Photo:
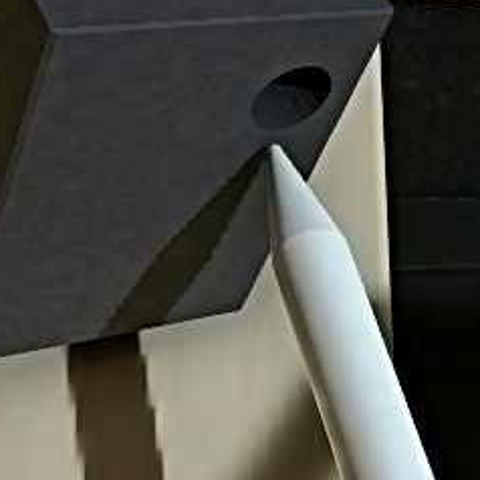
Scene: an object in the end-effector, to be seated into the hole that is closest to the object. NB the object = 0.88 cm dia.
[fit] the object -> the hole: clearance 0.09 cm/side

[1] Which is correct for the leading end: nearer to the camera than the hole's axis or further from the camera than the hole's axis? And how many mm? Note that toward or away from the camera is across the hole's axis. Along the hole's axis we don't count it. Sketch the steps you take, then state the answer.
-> Leading end at (272, 147), hole at (291, 99)
Gap along the axis ≈ 1.0 mm
Pushed straight in, it lands at (268, 141)
Its miss has a component of 24.5 px further from the camera
Scale that way ≈ 4.64 px/mm
Offset = 24.5 / 4.64 = 5.3 mm
Final answer: 5.3 mm further

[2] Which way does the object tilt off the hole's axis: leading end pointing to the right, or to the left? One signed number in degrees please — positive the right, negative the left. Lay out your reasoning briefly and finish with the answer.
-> Leading end at (272, 147)
30 mm back along its center line: (341, 346)
If it were straight, that would be at (389, 344)
The difference has a component of 40.4 px to the left
At about 9.15 px/mm, that's 40.4 / 9.15 = 4.4 mm
Its back end leans asin(4.4 / 30) = 8° that way, so its leading end points to the right
Final answer: 8

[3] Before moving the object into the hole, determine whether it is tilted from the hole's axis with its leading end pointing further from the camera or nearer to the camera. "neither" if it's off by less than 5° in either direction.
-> Further

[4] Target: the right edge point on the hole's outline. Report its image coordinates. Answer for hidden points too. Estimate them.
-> (330, 75)

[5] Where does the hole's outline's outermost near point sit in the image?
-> (278, 76)

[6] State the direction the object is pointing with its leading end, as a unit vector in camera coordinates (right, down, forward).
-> [-0.29, -0.75, 0.59]

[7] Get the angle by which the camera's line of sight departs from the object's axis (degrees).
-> 49

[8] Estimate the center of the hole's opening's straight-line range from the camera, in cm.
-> 17.1 cm
